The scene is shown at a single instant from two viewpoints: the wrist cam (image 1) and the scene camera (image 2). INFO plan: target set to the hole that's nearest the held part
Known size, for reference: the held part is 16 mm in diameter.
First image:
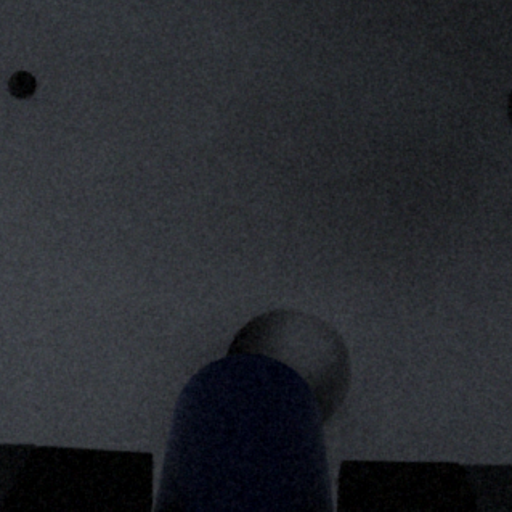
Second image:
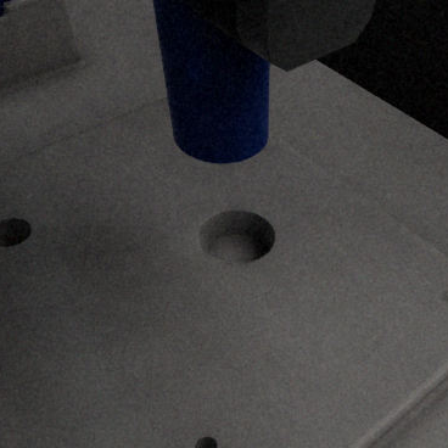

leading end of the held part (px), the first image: (247, 426)
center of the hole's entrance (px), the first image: (288, 371)
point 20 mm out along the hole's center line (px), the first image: (294, 444)
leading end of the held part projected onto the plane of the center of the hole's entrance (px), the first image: (248, 324)
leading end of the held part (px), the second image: (221, 136)

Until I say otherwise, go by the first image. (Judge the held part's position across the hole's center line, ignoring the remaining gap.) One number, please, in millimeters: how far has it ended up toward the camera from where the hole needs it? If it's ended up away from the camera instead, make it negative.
+7 mm

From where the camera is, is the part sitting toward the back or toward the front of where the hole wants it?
front
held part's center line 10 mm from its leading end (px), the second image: (217, 75)
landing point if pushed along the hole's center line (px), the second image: (230, 262)
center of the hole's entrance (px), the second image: (236, 235)

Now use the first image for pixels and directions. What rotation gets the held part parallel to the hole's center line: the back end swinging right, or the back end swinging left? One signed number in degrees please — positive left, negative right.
-1
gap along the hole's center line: 29 mm
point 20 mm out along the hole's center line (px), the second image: (231, 155)
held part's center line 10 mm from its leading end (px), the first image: (245, 474)

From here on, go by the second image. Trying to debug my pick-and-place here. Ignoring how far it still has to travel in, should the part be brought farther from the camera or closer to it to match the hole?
Farther

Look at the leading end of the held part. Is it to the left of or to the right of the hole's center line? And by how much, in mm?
left, 2 mm

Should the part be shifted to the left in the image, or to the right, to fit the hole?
It should be shifted to the right.
